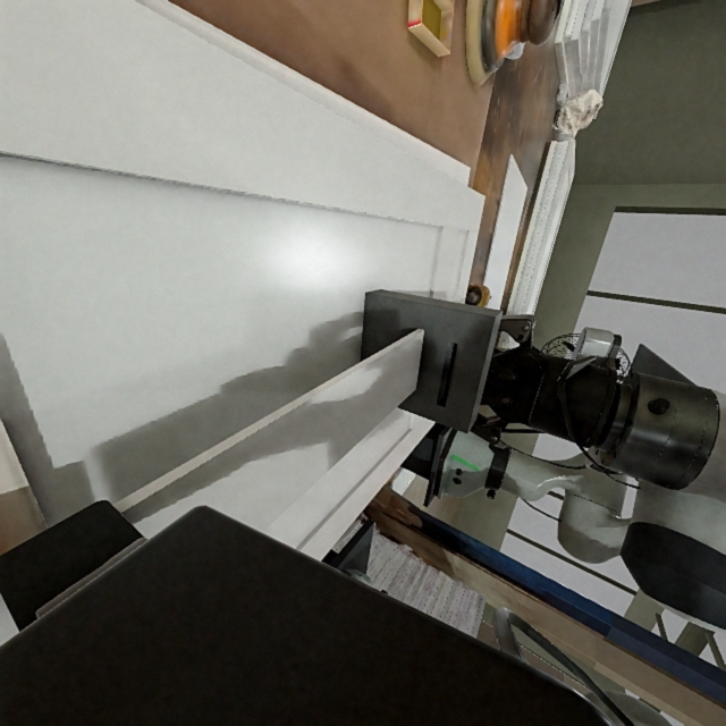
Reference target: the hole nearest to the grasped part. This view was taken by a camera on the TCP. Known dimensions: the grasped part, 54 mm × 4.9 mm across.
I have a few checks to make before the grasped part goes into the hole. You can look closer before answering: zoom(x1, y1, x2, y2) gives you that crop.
zoom(240, 200, 550, 510)
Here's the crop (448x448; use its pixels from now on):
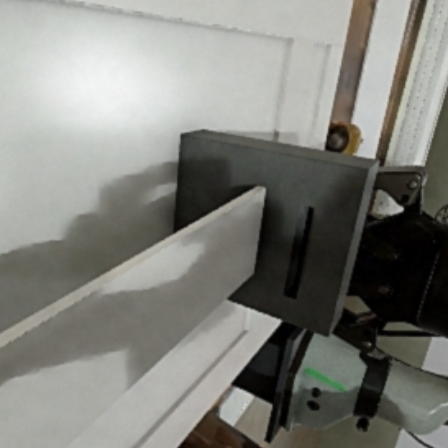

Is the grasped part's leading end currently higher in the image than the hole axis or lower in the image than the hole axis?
higher

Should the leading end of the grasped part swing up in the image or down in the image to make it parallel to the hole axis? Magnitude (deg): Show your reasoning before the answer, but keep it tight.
Leading end at (255, 231)
50 mm back along its center line: (214, 262)
If it were straight, that would be at (214, 259)
The difference has a component of 2.8 px down in the image
At about 1.87 px/mm, that's 2.8 / 1.87 = 1.5 mm
Its rear end leans asin(1.5 / 50) = 2° that way, so its leading end points up in the image
Answer: down, 2 degrees

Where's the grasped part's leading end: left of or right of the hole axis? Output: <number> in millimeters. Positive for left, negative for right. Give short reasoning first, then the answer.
Leading end at (255, 231), hole at (298, 253)
Gap along the axis ≈ 3.3 mm
Pushed straight in, it lands at (258, 229)
Its miss has a component of 42.1 px left
Scale that way ≈ 1.7 px/mm
Offset = 42.1 / 1.7 = 24.8 mm
Answer: 24.8

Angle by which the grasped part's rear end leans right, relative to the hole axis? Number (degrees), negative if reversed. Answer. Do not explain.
0

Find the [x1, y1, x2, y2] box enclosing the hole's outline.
[283, 204, 314, 299]

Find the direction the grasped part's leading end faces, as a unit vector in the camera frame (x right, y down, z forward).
[0.54, -0.32, 0.78]

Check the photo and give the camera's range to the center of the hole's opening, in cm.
26.4 cm

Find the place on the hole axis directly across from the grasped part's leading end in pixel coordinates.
(296, 255)

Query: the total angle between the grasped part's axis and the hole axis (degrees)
2 degrees
